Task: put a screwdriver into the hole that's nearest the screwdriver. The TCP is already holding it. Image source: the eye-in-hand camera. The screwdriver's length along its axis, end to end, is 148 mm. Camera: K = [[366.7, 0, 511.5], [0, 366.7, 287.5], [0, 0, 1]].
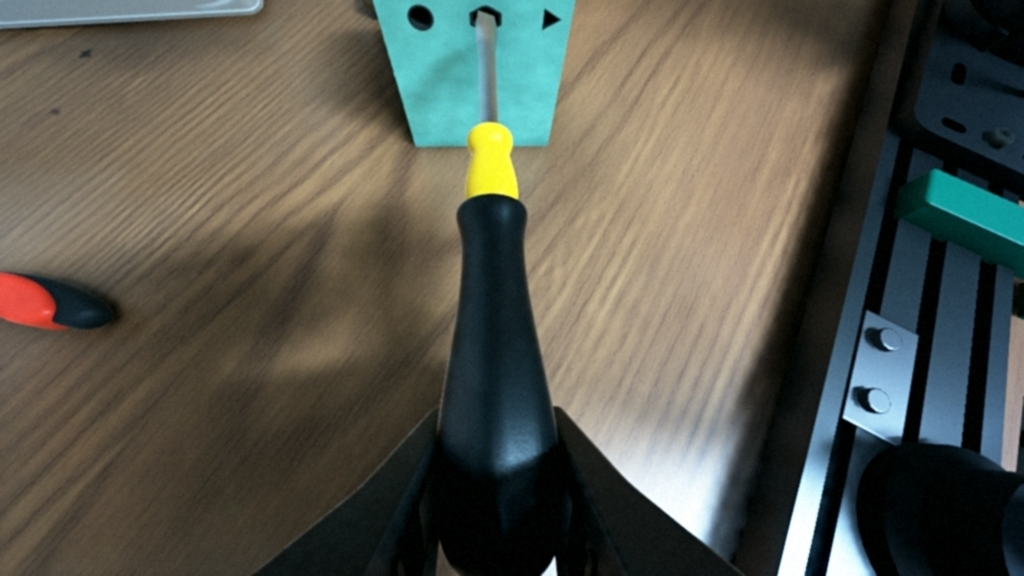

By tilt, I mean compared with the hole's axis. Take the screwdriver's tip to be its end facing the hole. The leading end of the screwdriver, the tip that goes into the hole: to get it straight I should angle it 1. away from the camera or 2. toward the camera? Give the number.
1
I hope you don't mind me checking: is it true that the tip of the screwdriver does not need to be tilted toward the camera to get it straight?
Yes
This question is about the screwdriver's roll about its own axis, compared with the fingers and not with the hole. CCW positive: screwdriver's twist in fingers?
-20°
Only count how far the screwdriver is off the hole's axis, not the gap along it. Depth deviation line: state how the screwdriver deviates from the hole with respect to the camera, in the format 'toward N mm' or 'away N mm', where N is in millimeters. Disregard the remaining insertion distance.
toward 7 mm
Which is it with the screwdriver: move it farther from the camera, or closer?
Move it farther from the camera, 7 mm.
